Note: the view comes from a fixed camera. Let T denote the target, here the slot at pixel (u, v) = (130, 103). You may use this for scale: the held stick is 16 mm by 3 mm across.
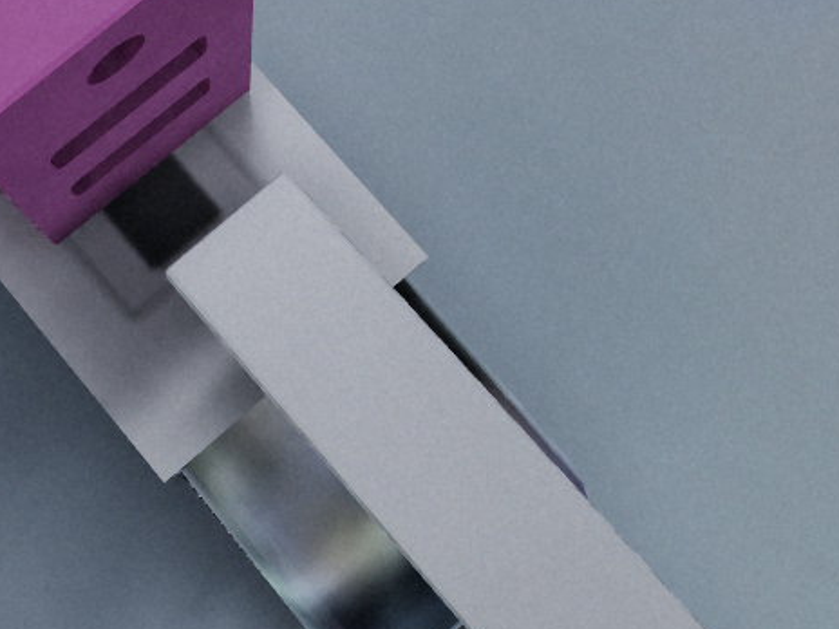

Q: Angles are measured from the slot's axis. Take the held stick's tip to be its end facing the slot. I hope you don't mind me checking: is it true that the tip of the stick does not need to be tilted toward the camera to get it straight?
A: No
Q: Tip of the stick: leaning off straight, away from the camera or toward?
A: Away
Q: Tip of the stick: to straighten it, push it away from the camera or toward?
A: Toward
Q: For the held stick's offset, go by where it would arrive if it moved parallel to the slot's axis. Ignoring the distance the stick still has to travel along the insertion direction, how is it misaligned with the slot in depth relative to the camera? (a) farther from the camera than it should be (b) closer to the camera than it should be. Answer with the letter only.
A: a
